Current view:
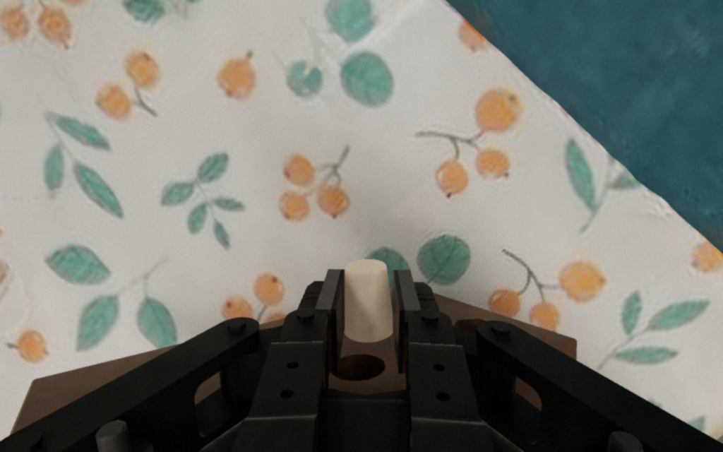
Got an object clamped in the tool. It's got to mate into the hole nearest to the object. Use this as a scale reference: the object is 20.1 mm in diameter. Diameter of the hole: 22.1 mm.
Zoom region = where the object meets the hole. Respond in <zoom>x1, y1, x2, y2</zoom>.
<zoom>240, 220, 450, 430</zoom>
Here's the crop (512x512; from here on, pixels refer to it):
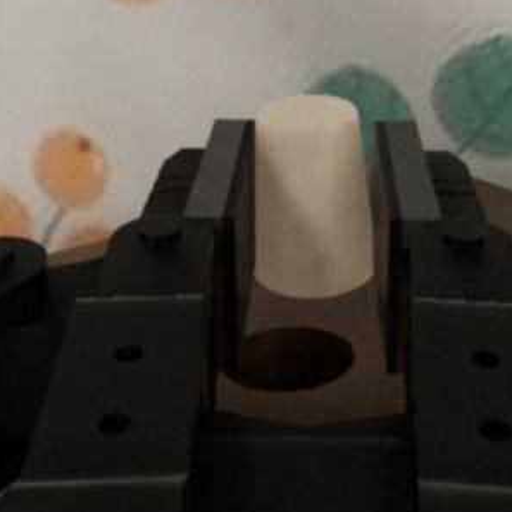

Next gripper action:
Tilt the object's back end 7.6° away from the camera, pivoting on its leading end. Shift the object 5.2 mm left. Then push it straight in.
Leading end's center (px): (314, 266)
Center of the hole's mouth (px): (287, 357)
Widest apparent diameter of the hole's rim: 135 px
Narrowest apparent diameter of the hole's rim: 64 px
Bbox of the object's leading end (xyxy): [252, 236, 377, 299]
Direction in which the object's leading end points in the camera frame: [0.05, 0.97, 0.26]
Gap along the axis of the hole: 15.3 mm
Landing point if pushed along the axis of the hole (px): (319, 355)
